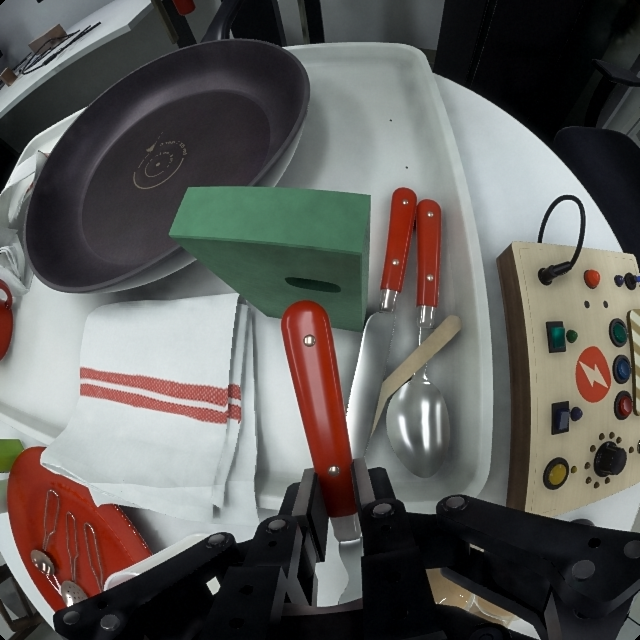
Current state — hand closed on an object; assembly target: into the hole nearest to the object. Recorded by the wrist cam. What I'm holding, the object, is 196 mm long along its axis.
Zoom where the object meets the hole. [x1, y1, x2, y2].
[120, 250, 400, 530]
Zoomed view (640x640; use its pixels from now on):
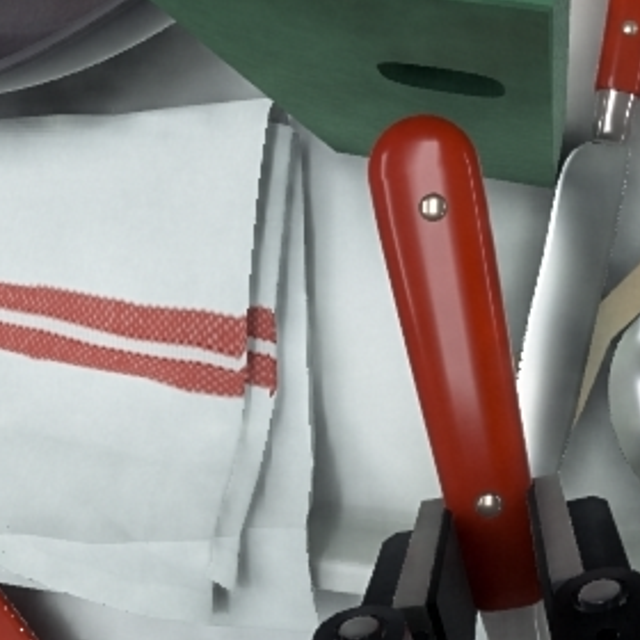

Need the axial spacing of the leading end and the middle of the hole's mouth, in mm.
6.9 mm

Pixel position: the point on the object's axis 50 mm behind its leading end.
(470, 403)

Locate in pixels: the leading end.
(413, 117)

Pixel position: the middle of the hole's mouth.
(440, 80)

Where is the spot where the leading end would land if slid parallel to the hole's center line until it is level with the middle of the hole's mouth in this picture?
(421, 80)

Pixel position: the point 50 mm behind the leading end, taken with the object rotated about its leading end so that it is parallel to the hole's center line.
(353, 402)

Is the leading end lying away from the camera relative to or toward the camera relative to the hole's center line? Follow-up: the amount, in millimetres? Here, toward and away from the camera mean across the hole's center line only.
away, 2.3 mm

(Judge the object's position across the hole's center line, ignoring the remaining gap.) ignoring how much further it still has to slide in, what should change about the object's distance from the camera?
make it closer

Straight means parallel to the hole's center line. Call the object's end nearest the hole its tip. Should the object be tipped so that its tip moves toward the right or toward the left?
Its tip should move toward the right.

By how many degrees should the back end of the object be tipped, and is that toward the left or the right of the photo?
23°, toward the left.

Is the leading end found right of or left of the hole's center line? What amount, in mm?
left, 3.3 mm

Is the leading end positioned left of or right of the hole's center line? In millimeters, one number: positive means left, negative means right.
3.3

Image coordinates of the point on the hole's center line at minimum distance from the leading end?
(432, 118)
